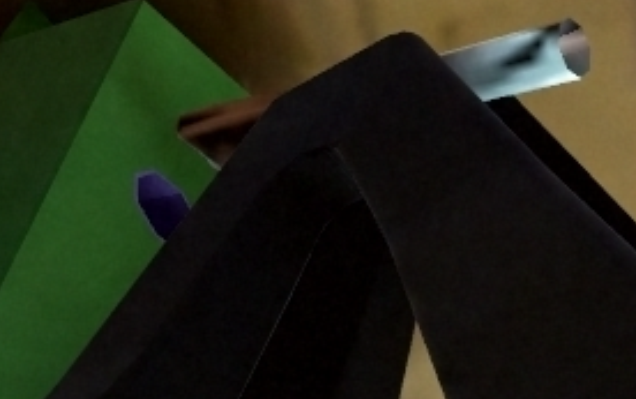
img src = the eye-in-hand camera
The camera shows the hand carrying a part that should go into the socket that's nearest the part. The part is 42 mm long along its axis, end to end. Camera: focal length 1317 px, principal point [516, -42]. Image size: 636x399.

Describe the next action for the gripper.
Shift the part 5 mm toward the bottom of the picture and 2 mm to the near side. Then slide it straight in.
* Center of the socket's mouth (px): [168, 213]
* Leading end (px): [191, 148]
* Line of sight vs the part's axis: 44°
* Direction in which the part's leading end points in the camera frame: [-0.83, 0.25, 0.50]
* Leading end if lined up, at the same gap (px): [181, 210]
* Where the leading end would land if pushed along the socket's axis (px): [178, 151]
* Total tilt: 1°
